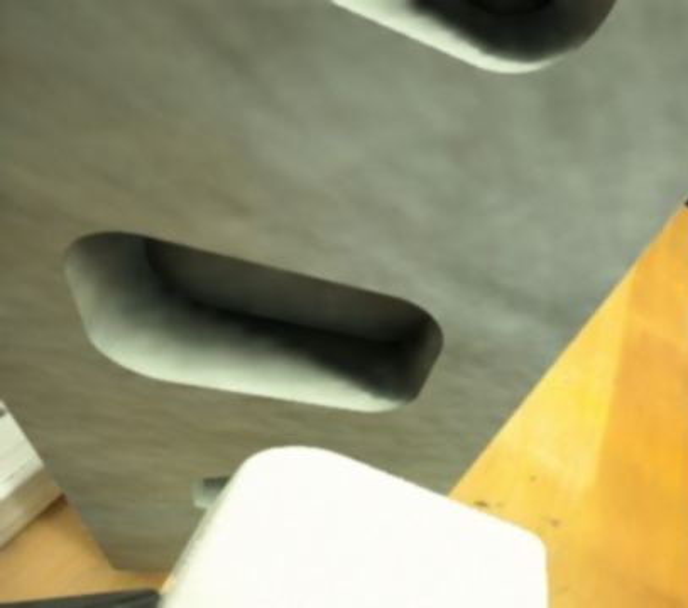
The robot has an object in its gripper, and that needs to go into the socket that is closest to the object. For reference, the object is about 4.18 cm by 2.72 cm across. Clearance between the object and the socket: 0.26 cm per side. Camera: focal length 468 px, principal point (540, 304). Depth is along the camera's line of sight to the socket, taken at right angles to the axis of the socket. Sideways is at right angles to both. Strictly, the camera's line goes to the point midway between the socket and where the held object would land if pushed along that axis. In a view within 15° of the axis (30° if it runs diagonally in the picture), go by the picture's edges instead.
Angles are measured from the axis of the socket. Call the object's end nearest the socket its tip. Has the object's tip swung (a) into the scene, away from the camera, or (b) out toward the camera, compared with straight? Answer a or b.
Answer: a
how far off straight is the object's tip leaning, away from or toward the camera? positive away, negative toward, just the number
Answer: +10°
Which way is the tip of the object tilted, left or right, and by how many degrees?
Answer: Right, 7 degrees
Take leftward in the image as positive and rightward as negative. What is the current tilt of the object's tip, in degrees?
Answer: -7°
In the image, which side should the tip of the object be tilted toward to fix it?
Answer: Left
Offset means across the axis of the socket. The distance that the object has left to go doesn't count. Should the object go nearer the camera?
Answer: Yes
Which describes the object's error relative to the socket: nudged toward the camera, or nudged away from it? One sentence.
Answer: It's nudged away from the camera.
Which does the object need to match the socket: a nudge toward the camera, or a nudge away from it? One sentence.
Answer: It needs a nudge toward the camera.
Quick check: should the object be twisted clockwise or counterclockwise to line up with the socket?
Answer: counterclockwise
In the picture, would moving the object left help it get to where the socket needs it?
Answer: Yes
